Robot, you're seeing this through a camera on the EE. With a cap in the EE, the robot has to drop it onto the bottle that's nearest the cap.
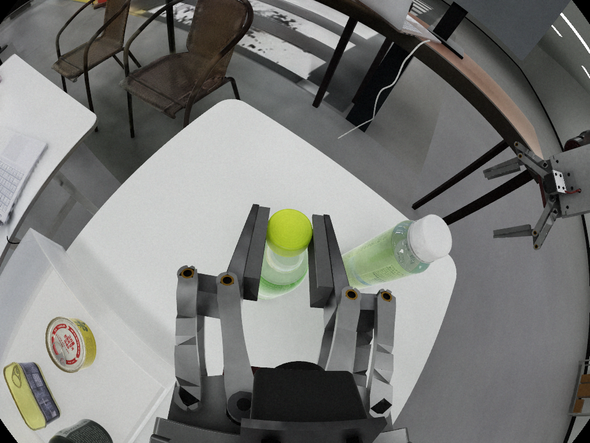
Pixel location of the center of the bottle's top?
(288, 249)
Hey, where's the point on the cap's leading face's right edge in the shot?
(309, 236)
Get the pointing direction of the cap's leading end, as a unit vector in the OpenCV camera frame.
[-0.14, 0.45, 0.88]
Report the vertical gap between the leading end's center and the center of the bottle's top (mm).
21.1
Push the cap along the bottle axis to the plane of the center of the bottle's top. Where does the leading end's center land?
(281, 244)
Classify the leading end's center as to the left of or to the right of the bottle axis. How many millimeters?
5.4 mm left
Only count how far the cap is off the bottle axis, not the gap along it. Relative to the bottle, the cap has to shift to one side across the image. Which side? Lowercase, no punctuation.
right
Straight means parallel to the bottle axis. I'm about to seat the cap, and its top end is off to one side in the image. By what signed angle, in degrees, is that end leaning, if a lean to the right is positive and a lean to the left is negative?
-5.7°
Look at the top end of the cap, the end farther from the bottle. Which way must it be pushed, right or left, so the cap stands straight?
Right
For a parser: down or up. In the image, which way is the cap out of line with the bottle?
up
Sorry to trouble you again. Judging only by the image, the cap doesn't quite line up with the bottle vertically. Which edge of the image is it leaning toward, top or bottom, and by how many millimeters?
Top, 3.5 mm
